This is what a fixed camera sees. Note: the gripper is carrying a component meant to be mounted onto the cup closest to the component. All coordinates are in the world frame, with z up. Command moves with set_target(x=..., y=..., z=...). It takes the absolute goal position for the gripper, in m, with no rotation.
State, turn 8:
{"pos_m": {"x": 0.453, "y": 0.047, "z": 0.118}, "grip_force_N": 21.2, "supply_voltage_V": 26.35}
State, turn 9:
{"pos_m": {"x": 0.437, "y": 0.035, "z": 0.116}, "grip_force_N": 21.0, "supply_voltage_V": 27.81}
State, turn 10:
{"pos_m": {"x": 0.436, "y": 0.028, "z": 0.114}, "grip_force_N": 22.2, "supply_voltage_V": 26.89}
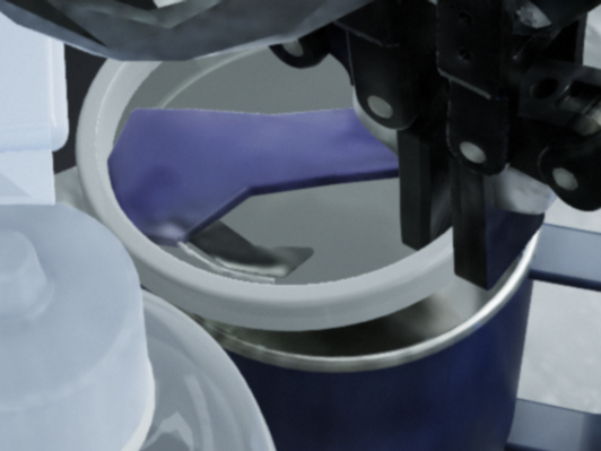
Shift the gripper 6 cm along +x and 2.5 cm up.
set_target(x=0.496, y=0.028, z=0.139)
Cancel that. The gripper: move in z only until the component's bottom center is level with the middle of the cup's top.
set_target(x=0.436, y=0.028, z=0.102)
